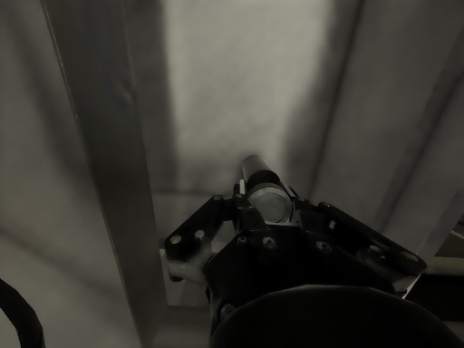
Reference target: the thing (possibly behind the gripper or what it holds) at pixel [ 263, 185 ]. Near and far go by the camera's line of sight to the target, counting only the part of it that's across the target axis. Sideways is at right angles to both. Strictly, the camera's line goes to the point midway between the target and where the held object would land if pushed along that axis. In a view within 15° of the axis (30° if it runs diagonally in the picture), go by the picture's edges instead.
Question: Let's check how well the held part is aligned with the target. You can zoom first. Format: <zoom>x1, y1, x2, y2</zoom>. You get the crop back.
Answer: <zoom>220, 140, 320, 240</zoom>
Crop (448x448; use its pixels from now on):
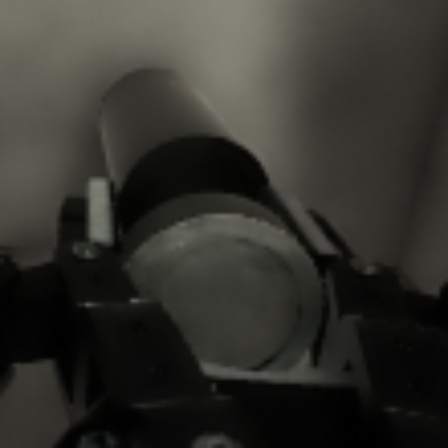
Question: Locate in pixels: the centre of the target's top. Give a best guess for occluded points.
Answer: (194, 206)
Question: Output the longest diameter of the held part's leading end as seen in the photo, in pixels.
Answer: 193 px
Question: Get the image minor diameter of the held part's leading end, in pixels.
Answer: 167 px
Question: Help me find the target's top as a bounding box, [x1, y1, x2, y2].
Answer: [117, 134, 271, 273]
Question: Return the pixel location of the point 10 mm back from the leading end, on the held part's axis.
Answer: (214, 303)
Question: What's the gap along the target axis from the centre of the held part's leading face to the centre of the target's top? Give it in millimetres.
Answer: 35.0 mm
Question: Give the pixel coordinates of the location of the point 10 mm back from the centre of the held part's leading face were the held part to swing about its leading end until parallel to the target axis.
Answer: (215, 306)
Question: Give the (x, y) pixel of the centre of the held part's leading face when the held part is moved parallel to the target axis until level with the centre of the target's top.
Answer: (178, 213)
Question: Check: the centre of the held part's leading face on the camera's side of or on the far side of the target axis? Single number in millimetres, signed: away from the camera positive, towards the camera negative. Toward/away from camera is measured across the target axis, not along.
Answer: +0.1
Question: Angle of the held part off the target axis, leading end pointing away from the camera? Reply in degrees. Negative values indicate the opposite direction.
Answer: +3
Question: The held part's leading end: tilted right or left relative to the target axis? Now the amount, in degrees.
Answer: right, 1°
